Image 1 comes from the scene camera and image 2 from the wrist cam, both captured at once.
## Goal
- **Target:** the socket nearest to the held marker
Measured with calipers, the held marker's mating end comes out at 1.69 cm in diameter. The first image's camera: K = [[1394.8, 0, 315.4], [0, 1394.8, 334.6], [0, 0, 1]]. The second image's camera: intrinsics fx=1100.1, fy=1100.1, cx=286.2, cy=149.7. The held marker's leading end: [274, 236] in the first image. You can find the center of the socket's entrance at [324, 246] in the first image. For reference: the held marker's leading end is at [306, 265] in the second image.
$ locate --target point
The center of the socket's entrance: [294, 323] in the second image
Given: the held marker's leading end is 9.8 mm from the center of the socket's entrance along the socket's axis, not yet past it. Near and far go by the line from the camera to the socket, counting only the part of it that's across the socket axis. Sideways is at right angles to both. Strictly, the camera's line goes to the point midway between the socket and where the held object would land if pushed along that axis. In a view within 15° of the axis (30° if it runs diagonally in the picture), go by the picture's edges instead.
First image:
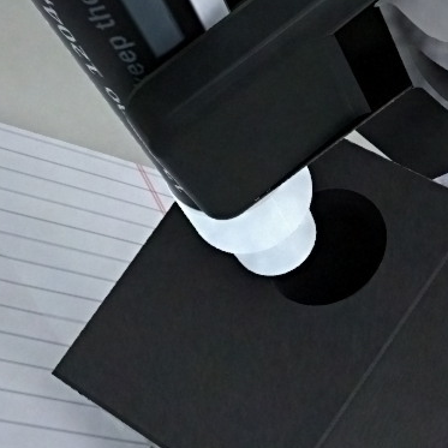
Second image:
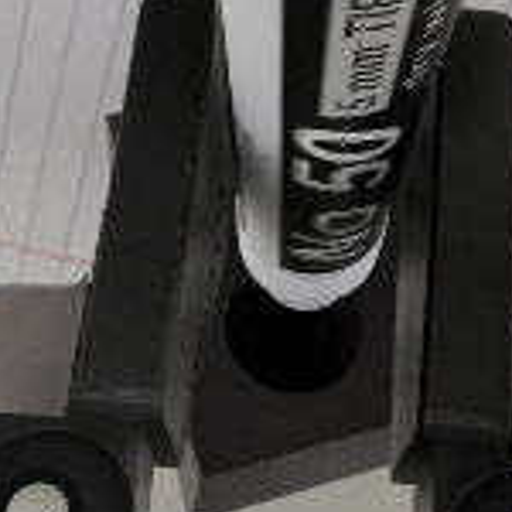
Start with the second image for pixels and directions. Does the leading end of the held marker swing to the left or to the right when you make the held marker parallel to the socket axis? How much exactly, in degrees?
4° left

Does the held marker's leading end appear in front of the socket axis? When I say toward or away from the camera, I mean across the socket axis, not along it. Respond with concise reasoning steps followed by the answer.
The second image: leading end at [306, 265], socket at [294, 323]
The first image: leading end at [274, 236], socket at [324, 246]
Let g be the gap along the axis, d the offset away from the second image's camera, and s the offset to the right in the second image
s ≈ -1.4 mm
In the second image it looks 7.5 mm out along the axis: 0.33 g + 0.94 d + 0.01 s = 7.5
In the first image it looks 5.4 mm out along the axis: 0.55 g + 0.23 d + 0.8 s = 5.4
Solving: g = 10.0 mm, d = 4.5 mm
Answer: no

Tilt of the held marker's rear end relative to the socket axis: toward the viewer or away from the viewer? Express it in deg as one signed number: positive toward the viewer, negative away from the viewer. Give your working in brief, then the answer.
If it were straight, the held marker would be seen about 22° from end-on
It's seen about 17° from end-on
Its rear end leans 22 - 17 = 5° toward the viewer, so its leading end points away from the viewer
Answer: 5
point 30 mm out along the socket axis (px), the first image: [246, 143]
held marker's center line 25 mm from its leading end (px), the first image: [223, 151]
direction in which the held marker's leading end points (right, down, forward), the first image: [0.23, 0.36, 0.90]
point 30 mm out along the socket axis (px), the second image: [327, 241]
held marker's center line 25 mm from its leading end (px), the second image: [313, 199]
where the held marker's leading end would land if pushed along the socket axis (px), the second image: [296, 290]
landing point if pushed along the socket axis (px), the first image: [299, 266]

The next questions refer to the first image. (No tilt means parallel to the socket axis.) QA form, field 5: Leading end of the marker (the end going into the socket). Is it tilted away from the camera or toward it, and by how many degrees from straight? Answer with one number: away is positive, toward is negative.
6°

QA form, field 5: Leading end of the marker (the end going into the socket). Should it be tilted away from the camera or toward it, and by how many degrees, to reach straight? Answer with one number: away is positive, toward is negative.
-6°
